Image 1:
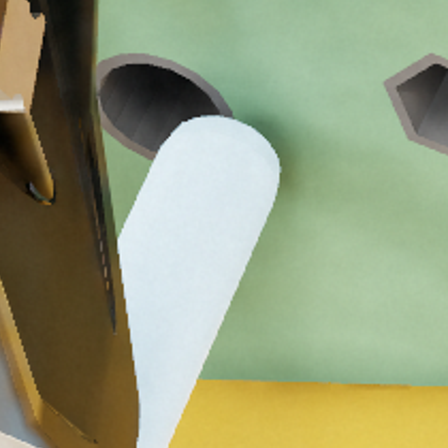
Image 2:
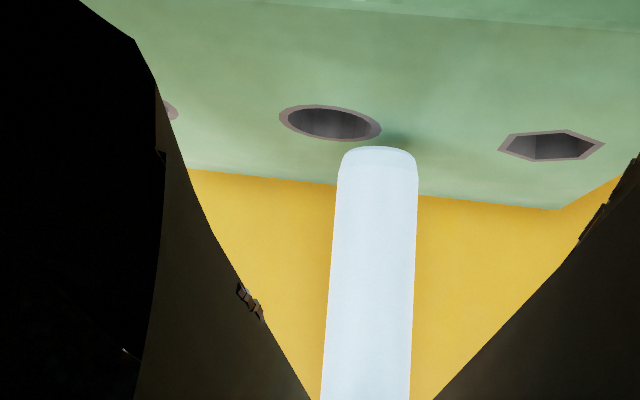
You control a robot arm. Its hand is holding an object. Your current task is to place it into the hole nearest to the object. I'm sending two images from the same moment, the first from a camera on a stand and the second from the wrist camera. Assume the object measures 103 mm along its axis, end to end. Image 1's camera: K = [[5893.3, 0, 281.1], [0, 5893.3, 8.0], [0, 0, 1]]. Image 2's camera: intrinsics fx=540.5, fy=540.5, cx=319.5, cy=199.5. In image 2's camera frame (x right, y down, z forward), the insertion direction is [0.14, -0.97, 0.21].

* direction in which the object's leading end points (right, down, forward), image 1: [0.30, -0.68, 0.67]
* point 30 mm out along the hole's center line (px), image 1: [54, 308]
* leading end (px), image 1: [227, 151]
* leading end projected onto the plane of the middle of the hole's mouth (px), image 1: [240, 127]
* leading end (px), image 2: [379, 155]
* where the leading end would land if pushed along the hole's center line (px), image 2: [381, 135]
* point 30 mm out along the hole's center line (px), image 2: [304, 304]
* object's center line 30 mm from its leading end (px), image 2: [368, 337]

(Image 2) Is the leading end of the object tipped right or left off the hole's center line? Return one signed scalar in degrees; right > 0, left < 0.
-3

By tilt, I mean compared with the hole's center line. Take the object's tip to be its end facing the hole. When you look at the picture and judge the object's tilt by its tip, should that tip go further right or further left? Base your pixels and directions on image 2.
The tip should go further right.

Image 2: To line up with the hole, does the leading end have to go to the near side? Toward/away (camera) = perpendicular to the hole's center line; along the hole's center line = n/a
yes

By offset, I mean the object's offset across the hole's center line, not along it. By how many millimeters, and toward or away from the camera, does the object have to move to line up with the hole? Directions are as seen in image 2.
2 mm toward the camera.
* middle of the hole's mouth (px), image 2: [329, 124]
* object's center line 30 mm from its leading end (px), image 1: [137, 353]
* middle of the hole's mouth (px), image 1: [160, 110]

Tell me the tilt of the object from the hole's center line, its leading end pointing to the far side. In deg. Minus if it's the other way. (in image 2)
0
